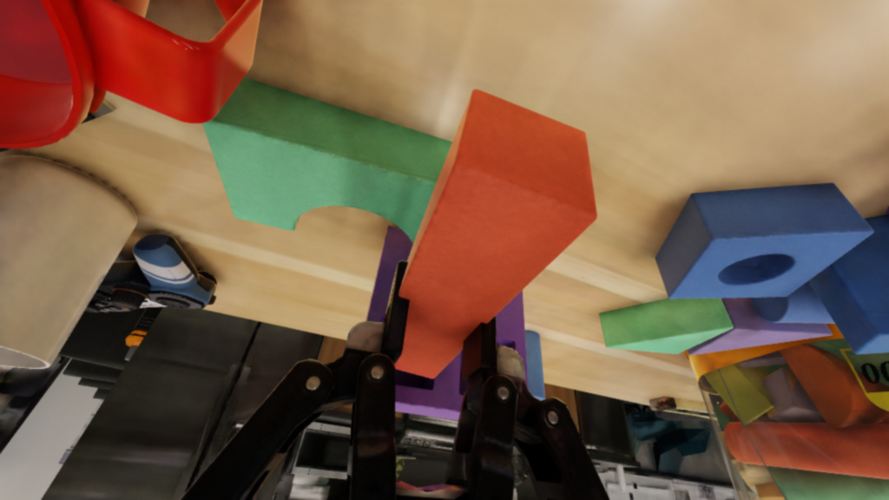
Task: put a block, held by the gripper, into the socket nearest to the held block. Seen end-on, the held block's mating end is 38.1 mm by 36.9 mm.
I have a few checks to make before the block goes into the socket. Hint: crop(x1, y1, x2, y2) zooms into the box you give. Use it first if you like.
crop(310, 200, 540, 430)
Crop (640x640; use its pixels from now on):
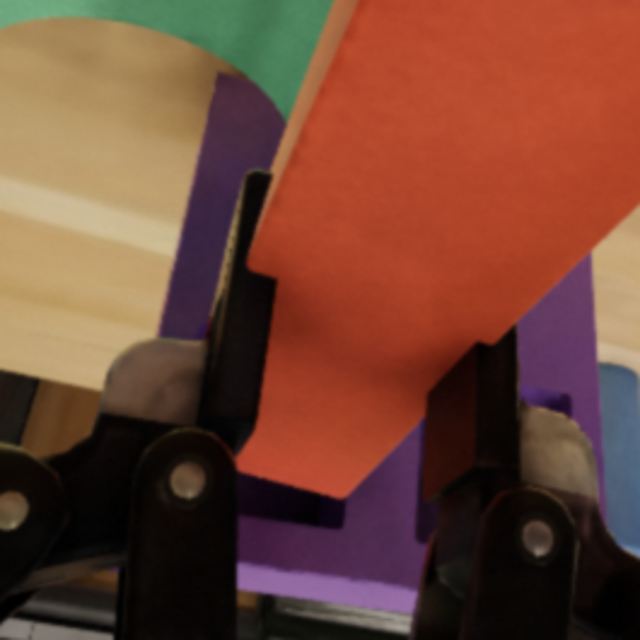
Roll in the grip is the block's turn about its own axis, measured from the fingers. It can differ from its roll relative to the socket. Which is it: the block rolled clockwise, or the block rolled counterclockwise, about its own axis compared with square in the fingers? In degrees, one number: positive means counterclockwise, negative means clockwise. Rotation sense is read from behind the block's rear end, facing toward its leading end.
-6
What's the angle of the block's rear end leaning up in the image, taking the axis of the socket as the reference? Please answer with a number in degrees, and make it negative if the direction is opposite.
1
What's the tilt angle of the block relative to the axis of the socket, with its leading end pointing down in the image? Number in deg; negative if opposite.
1
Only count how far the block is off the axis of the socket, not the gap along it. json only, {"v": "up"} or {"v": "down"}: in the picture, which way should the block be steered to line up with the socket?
{"v": "down"}
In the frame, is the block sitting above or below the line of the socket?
Above
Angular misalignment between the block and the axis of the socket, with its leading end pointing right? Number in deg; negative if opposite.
1
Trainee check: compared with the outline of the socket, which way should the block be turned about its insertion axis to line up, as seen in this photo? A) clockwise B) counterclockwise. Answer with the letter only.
B
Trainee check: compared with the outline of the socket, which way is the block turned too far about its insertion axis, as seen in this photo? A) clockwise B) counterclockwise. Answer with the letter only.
A
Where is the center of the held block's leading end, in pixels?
[282, 392]
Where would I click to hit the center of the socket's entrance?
[269, 422]
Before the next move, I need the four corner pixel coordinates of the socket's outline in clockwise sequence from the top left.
[199, 321], [361, 353], [344, 531], [162, 502]
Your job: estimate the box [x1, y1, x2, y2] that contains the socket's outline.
[162, 321, 361, 531]
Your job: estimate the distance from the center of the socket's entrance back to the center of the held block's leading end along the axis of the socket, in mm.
12 mm
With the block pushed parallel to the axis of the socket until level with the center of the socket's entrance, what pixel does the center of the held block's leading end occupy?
[271, 408]
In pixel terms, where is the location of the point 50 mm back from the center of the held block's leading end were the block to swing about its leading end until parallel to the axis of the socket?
[343, 304]
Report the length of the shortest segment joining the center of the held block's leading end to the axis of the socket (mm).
3 mm
